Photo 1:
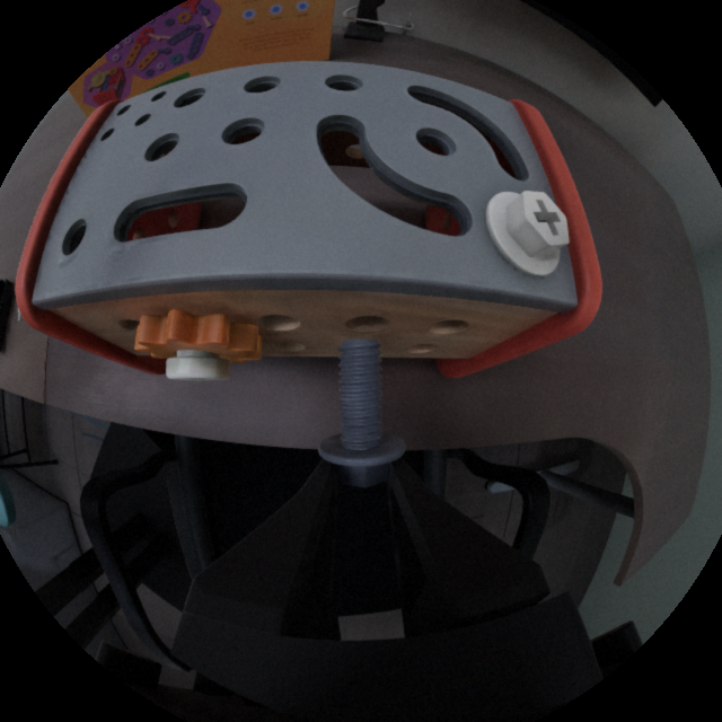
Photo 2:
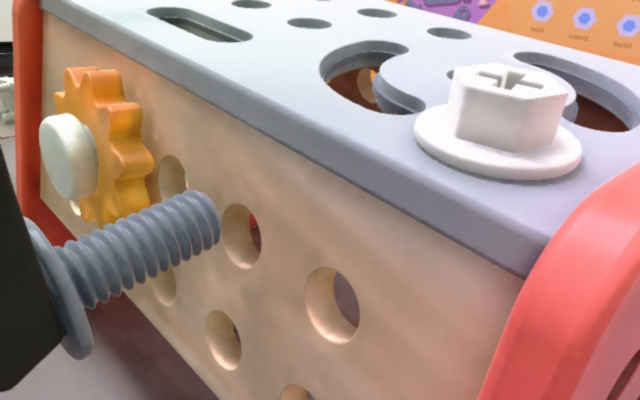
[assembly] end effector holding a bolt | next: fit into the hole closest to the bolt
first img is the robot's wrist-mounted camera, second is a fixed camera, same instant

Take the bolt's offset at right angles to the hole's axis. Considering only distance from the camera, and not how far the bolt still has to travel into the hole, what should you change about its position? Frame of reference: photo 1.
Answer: Move it farther from the camera
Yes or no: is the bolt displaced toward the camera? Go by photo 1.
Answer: Yes
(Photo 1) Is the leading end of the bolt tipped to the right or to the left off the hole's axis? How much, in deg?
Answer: 0°
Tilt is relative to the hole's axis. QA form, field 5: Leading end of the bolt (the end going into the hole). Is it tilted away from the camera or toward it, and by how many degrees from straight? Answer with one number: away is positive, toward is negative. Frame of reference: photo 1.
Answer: -15°
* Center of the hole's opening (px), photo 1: (367, 324)
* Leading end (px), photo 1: (360, 339)
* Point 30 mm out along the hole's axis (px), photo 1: (369, 401)
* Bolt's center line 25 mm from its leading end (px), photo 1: (362, 408)
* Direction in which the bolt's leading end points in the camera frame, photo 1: [-0.02, -1.00, -0.03]
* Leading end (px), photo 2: (208, 215)
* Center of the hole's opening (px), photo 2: (240, 236)
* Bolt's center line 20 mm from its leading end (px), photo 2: (136, 248)
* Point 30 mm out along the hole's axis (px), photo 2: (132, 260)
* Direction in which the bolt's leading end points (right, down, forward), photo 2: [0.72, -0.37, 0.58]
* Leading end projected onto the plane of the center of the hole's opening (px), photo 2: (235, 210)
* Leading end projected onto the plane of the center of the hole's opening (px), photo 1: (360, 318)
